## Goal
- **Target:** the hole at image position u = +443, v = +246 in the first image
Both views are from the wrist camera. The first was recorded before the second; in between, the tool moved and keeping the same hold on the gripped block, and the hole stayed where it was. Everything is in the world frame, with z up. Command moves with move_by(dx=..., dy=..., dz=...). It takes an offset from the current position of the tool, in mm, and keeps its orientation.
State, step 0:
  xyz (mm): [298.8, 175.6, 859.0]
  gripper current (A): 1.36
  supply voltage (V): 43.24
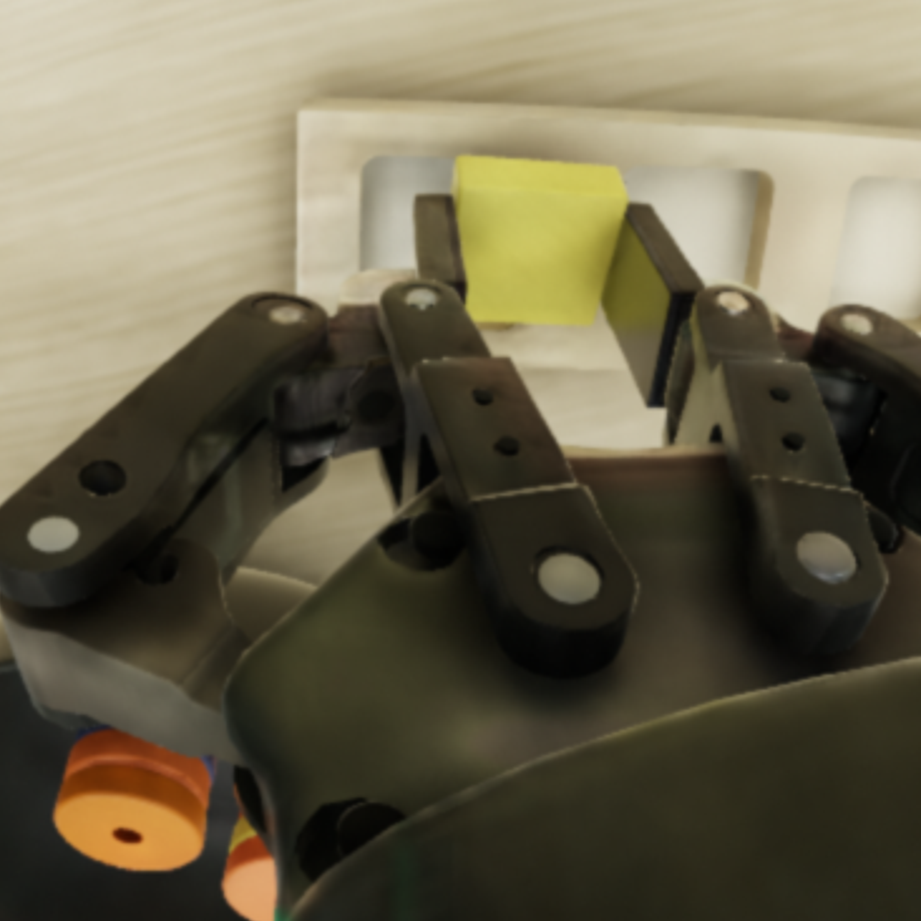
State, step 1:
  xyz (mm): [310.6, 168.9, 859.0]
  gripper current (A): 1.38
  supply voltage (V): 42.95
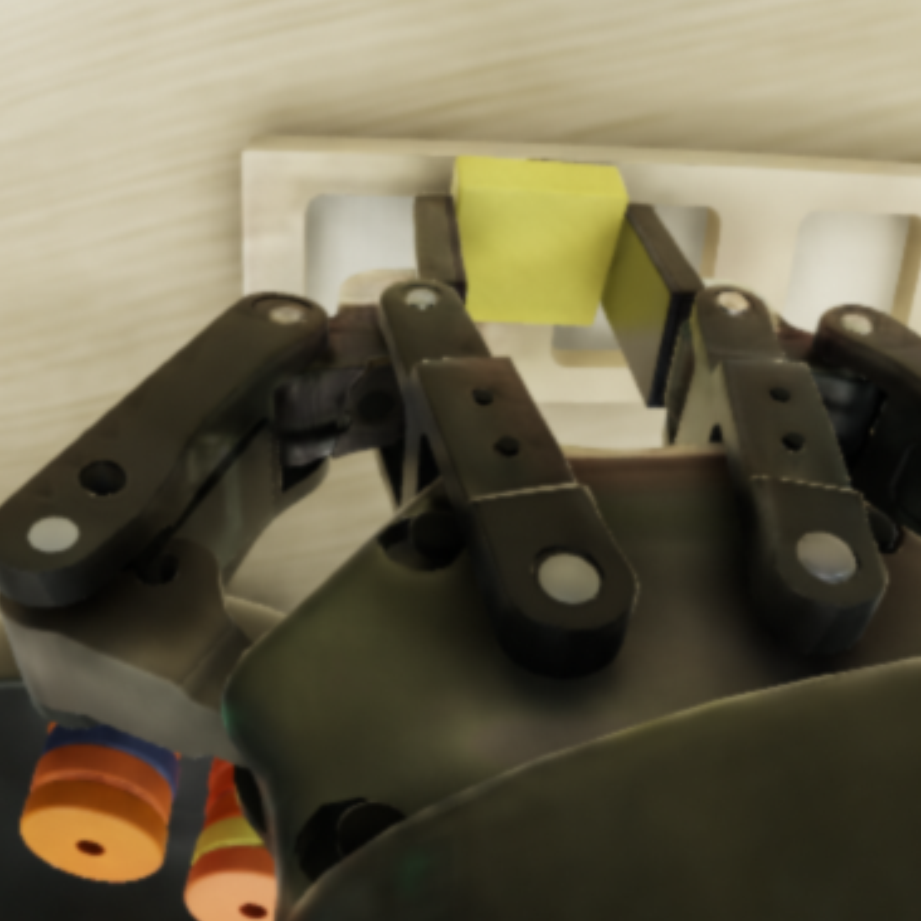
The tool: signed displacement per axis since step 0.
[11.8, -6.7, 0.0]
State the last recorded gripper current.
1.38 A
